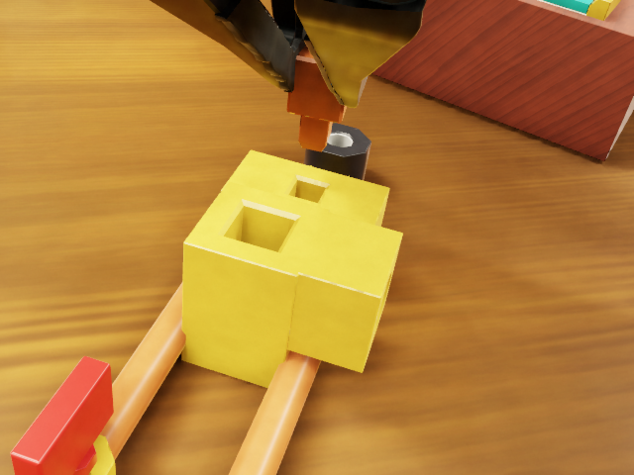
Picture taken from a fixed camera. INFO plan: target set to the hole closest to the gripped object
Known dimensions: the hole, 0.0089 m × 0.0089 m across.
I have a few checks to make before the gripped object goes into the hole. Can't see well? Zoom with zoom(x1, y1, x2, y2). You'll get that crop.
zoom(200, 60, 380, 240)
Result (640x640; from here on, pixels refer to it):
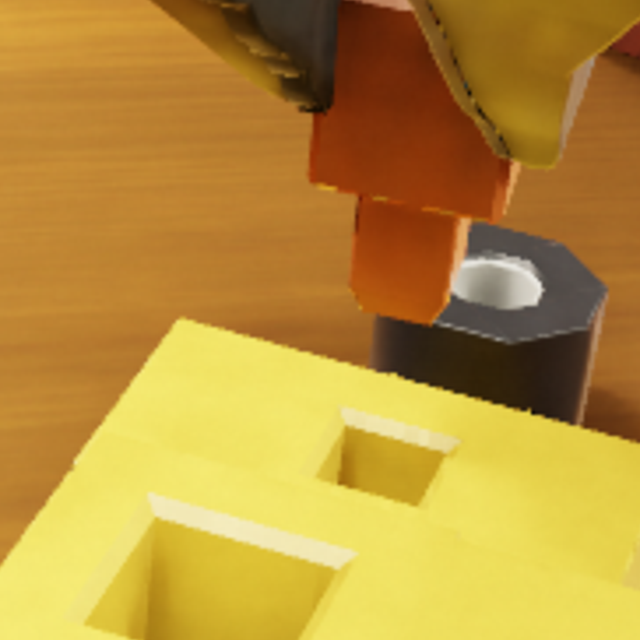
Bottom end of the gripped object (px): (402, 301)
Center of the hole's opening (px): (382, 456)
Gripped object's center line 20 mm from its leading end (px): (432, 80)
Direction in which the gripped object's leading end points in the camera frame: [-0.11, 0.74, 0.66]
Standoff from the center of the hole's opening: 1.14 cm
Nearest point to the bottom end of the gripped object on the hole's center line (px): (399, 338)
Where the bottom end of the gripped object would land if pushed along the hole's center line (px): (385, 418)

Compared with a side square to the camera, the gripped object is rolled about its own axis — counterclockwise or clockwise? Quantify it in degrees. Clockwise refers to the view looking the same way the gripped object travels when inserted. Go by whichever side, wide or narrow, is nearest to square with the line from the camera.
Clockwise, 7 degrees

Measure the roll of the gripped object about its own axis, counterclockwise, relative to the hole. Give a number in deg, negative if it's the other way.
5

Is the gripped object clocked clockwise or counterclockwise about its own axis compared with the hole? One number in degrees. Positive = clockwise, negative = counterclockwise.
-5

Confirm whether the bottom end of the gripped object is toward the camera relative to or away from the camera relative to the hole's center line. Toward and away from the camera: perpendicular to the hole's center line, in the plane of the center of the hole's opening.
Away

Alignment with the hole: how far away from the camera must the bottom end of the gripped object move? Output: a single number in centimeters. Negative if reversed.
-0.56
